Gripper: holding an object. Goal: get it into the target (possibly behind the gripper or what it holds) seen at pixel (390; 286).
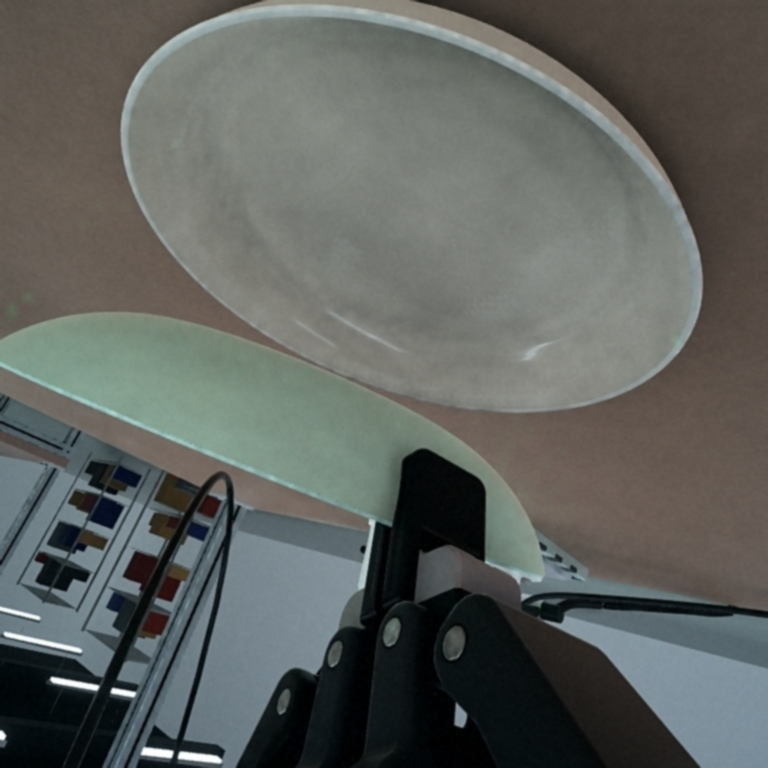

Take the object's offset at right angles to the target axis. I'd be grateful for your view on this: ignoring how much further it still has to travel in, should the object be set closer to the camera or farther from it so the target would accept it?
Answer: closer
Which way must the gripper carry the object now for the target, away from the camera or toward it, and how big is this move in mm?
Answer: Toward the camera, 28.7 mm.
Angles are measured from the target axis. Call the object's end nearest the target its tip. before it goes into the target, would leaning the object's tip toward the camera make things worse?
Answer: yes
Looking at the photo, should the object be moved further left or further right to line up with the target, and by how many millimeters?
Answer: Further right, 11.8 mm
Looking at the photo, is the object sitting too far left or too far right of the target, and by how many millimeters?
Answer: Too far left, 11.8 mm
